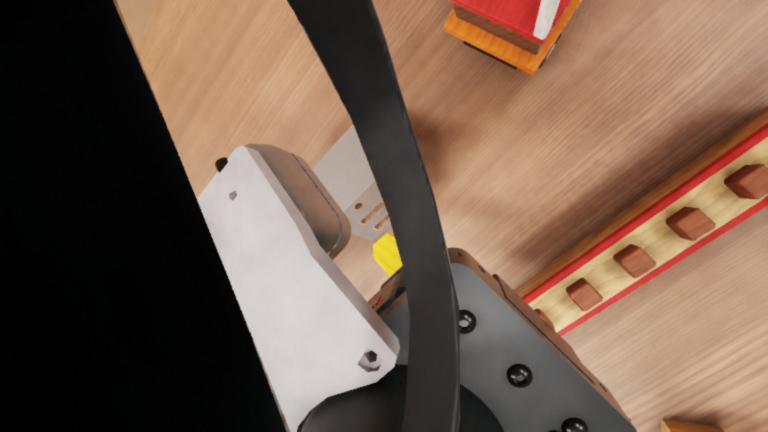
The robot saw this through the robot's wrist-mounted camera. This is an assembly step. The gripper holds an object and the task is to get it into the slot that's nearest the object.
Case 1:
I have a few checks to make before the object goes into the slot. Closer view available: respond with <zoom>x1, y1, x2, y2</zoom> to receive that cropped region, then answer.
<zoom>320, 190, 420, 290</zoom>
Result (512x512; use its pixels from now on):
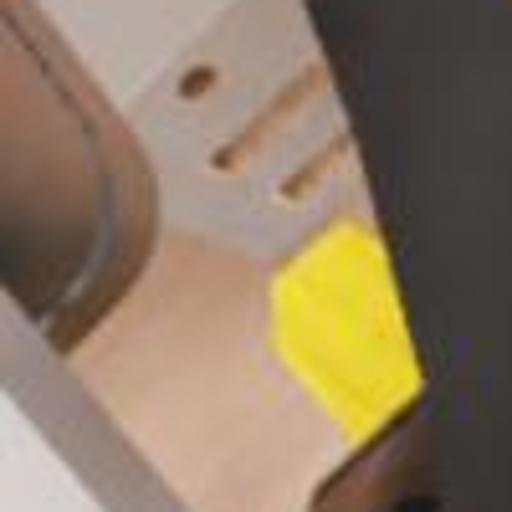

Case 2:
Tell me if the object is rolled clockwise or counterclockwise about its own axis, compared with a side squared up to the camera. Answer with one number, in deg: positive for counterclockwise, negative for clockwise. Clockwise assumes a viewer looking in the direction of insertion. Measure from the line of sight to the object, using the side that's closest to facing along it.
12

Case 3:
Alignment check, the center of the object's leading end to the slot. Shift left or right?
right

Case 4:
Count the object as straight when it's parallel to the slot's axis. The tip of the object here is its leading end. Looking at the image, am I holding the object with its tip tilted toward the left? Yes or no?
Yes

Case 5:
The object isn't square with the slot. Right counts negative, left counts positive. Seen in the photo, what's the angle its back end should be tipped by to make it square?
5°

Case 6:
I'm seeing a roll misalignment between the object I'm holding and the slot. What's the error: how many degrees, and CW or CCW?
9° CW
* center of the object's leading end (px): (311, 253)
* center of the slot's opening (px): (272, 117)
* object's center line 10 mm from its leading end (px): (351, 312)
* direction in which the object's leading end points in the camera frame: [-0.48, -0.67, 0.57]
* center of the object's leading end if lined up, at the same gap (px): (338, 237)
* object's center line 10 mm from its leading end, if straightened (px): (345, 315)
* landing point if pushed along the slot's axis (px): (247, 132)
